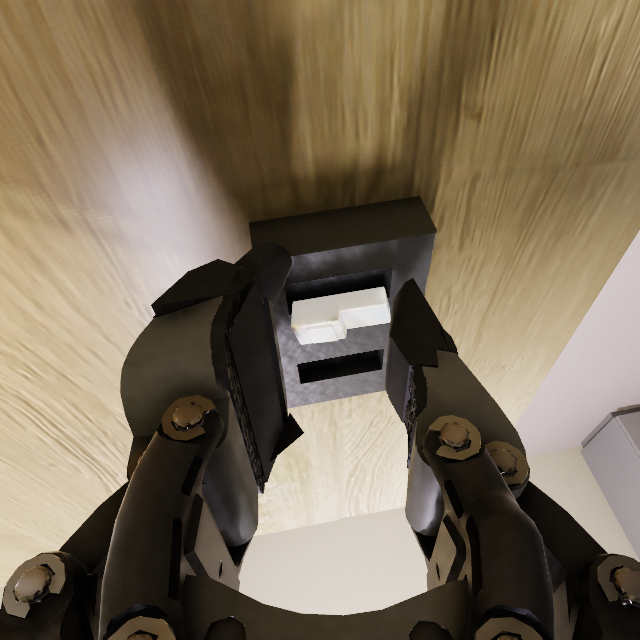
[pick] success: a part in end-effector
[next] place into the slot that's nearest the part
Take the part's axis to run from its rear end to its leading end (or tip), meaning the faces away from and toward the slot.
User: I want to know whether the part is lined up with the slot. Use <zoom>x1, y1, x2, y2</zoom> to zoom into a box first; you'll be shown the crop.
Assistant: <zoom>240, 210, 440, 410</zoom>
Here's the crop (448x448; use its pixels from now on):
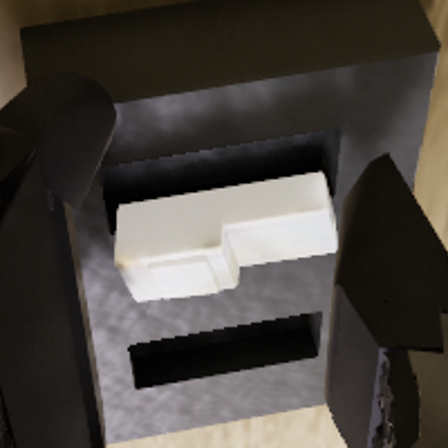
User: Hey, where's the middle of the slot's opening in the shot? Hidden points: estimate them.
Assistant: [222, 183]
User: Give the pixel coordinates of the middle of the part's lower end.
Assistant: [226, 209]
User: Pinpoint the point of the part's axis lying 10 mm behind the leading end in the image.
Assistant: [227, 274]
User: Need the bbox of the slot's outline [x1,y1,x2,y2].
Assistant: [98, 127, 342, 236]
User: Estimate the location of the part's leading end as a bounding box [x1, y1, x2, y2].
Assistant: [116, 168, 334, 246]
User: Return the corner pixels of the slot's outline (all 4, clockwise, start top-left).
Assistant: [98, 167], [342, 127], [334, 198], [110, 236]
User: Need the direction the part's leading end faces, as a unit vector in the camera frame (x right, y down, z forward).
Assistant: [0.01, -0.79, 0.61]
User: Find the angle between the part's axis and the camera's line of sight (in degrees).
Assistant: 51°
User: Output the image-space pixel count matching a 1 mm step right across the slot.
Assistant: 7.9
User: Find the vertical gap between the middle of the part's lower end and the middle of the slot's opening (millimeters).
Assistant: 3.7 mm
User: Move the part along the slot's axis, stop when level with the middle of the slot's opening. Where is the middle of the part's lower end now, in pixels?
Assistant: [220, 187]
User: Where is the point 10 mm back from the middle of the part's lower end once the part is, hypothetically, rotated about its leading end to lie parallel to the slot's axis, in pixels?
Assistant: [243, 272]
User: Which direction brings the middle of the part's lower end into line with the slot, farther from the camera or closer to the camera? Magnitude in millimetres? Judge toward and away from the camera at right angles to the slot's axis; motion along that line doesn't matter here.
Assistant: closer, 0.6 mm
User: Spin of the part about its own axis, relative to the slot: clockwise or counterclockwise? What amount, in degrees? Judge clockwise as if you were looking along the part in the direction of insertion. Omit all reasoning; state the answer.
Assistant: counterclockwise, 13°
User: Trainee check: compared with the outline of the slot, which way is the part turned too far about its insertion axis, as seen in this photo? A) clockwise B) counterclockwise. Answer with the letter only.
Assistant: B
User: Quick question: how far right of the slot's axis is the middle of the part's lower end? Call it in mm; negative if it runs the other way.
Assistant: -0.4
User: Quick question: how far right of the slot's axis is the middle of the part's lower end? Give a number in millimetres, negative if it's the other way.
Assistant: -0.4
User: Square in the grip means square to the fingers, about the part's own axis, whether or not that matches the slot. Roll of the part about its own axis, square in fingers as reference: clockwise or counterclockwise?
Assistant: counterclockwise
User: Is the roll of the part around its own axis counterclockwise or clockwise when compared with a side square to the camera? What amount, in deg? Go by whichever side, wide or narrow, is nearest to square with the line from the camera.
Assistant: counterclockwise, 13°
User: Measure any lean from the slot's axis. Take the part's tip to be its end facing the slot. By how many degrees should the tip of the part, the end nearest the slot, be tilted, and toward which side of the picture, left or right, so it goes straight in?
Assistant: 11° to the left
